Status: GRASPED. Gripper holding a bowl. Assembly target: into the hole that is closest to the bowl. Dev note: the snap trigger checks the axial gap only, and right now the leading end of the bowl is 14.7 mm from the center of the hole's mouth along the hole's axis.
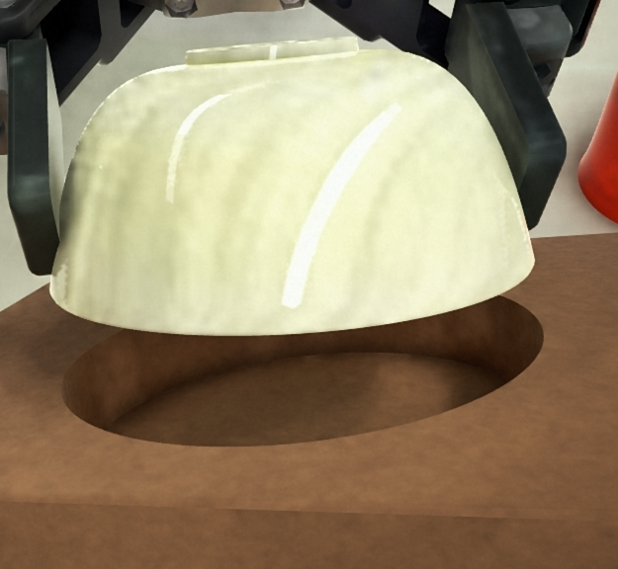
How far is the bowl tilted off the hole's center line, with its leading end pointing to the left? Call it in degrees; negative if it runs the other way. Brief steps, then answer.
Leading end at (286, 267)
30 mm back along its center line: (273, 93)
If it were straight, that would be at (263, 94)
The difference has a component of 11.0 px to the right
At about 6.02 px/mm, that's 11.0 / 6.02 = 1.8 mm
Its back end leans asin(1.8 / 30) = 3° that way, so its leading end points to the left
So: 3

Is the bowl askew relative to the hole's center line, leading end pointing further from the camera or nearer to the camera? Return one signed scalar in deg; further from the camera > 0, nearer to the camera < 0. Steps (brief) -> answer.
If it were straight, the bowl would be seen about 76° from end-on
It's seen about 76° from end-on
Its back end leans 76 - 76 = 0°
So: 0

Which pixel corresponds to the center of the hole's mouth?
(294, 346)

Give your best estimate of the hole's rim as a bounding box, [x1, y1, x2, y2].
[60, 279, 543, 446]

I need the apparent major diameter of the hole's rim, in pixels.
485

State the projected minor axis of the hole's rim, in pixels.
158

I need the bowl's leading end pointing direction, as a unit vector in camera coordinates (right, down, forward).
[0.09, 0.97, 0.25]

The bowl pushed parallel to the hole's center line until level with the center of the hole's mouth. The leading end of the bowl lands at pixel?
(297, 346)
